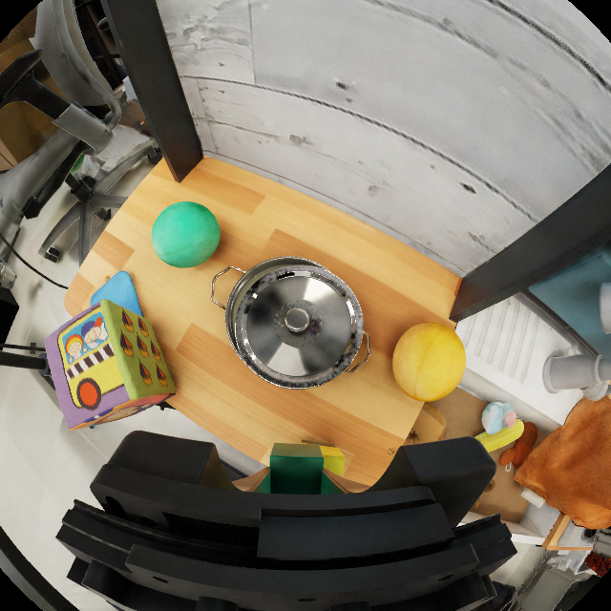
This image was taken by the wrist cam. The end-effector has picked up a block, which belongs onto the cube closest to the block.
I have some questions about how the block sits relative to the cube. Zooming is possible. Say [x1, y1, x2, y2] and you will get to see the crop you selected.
[200, 360, 350, 510]
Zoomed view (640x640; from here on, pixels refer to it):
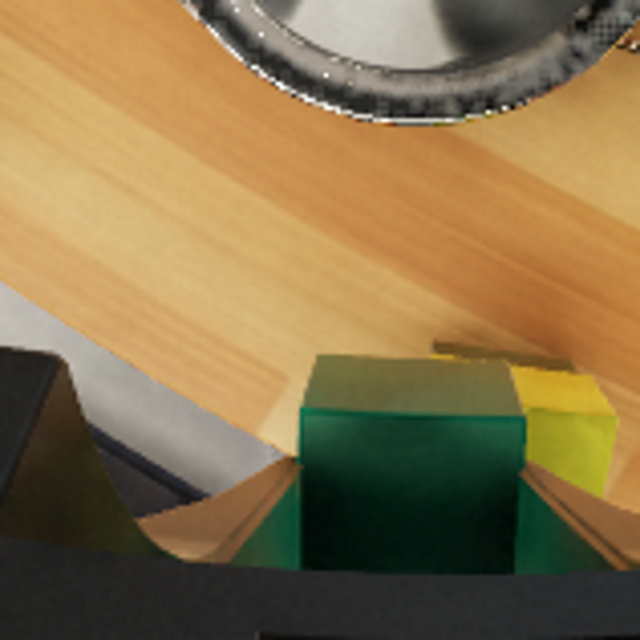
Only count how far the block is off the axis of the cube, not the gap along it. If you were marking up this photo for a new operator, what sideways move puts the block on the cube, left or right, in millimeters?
Right, 15 mm
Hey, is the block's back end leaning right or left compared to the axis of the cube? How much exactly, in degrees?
0°
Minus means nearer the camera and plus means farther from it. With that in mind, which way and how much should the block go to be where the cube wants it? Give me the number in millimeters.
+11 mm
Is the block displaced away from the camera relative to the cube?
No
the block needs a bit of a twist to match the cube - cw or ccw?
cw
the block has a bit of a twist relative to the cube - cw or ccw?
ccw
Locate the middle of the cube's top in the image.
(509, 492)
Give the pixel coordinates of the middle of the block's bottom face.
(409, 445)
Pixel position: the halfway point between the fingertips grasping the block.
(400, 483)
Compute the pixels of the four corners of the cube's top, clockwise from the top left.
(431, 392), (621, 417), (585, 584), (399, 561)
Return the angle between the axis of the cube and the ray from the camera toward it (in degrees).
21
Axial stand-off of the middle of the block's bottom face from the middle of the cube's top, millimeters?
4 mm
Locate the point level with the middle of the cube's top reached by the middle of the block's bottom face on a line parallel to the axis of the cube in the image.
(409, 437)
